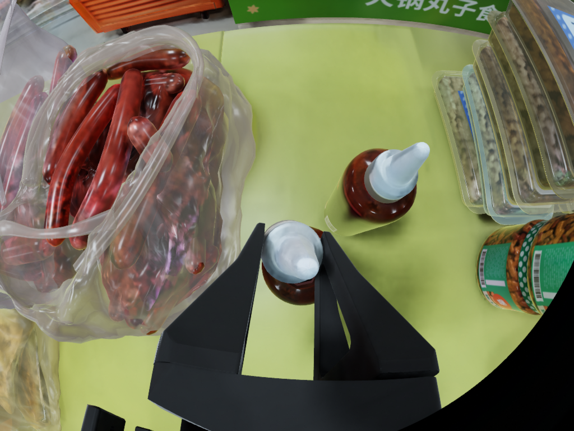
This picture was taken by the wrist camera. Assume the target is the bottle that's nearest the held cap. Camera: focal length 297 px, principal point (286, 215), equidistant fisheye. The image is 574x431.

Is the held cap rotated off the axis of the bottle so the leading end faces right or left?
Left

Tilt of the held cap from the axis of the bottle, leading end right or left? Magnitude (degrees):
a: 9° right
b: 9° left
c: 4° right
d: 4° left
b

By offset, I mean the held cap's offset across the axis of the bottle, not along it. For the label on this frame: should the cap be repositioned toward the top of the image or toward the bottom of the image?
Bottom

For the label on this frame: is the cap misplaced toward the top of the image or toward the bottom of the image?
Top

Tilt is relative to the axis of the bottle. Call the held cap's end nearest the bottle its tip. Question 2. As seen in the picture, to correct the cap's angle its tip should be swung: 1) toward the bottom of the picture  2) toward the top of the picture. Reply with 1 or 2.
1

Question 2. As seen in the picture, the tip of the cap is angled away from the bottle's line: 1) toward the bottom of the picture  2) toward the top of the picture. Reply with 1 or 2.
2
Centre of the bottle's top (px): (300, 267)
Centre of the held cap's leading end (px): (288, 248)
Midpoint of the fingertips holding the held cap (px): (292, 236)
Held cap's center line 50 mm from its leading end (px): (304, 265)
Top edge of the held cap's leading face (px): (288, 219)
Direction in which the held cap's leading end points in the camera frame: [-0.10, 0.00, 0.99]

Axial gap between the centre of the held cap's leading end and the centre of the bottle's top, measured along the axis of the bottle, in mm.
Hard to tell when looking along the axis: roughly 4 to 20 mm. A side view would settle it.
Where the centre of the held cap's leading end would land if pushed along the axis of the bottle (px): (288, 248)
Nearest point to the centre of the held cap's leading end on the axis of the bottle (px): (300, 267)
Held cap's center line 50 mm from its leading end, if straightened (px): (278, 241)
